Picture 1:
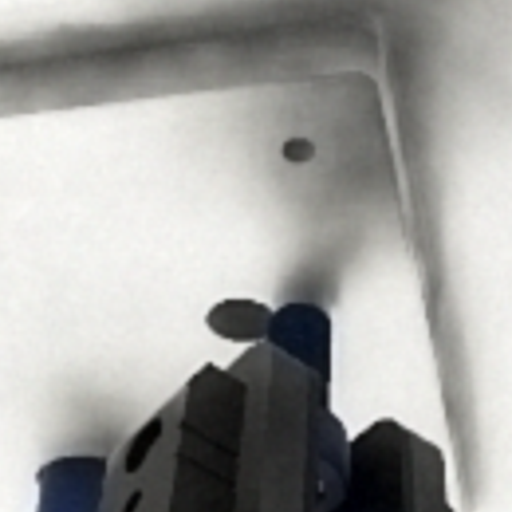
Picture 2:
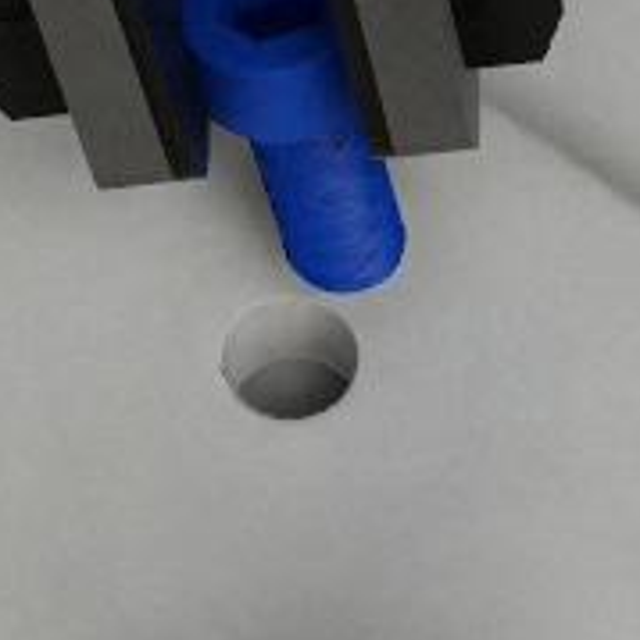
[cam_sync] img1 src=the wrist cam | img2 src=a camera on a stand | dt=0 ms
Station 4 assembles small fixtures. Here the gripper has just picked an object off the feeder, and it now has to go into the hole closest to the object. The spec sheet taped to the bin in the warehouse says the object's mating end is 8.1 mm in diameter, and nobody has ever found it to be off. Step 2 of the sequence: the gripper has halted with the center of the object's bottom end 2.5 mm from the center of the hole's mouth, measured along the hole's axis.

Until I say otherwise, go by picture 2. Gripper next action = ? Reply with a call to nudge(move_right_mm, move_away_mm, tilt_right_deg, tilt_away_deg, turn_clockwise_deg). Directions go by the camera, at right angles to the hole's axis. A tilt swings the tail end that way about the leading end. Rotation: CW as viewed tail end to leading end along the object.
nudge(-4.3, -6.7, 8, -9, 0)
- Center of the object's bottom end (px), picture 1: (299, 324)
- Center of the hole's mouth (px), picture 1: (241, 321)
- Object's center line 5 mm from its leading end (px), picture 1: (297, 351)
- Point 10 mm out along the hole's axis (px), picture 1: (237, 385)
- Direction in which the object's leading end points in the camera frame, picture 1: [0.08, -0.50, 0.86]
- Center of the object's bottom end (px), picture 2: (346, 246)
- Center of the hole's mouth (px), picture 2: (289, 357)
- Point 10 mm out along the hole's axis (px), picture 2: (284, 290)
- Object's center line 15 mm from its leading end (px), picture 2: (306, 114)
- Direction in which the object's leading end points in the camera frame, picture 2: [0.16, 0.56, 0.81]
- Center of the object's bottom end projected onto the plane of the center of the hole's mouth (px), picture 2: (347, 263)
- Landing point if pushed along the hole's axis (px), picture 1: (299, 308)
